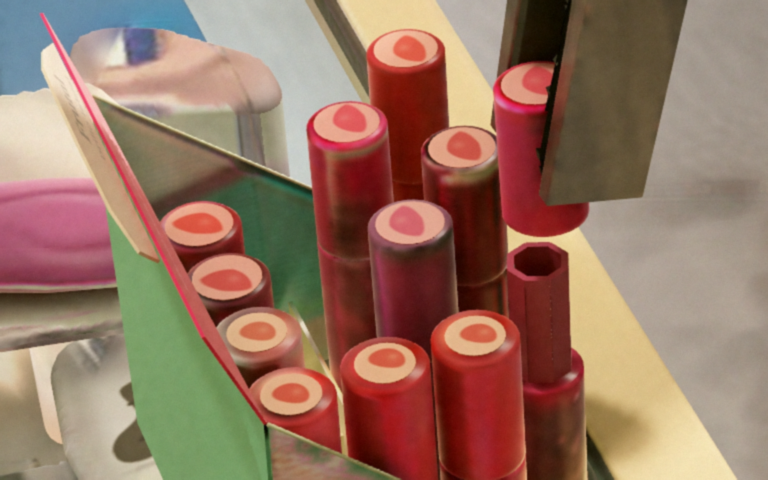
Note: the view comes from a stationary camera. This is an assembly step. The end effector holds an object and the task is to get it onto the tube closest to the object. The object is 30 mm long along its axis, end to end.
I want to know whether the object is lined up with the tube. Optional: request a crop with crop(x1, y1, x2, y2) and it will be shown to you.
crop(370, 30, 710, 370)
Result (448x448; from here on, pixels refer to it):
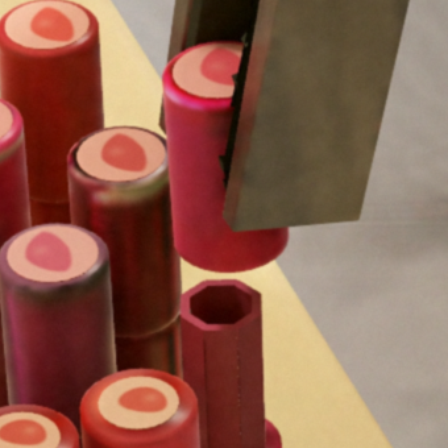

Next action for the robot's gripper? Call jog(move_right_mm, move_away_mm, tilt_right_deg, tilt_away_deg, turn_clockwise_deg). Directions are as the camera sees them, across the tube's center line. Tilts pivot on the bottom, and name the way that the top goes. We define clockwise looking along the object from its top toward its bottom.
jog(-2.0, -0.6, 1, -1, 0)

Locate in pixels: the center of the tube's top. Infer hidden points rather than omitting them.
[220, 304]

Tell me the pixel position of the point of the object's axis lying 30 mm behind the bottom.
[220, 71]

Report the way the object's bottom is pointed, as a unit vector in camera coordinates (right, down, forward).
[0.08, 0.80, 0.60]

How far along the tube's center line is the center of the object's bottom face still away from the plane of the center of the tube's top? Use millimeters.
11.5 mm

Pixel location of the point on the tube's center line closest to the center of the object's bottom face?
[218, 243]

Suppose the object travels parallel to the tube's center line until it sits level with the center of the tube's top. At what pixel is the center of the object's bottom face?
[233, 301]
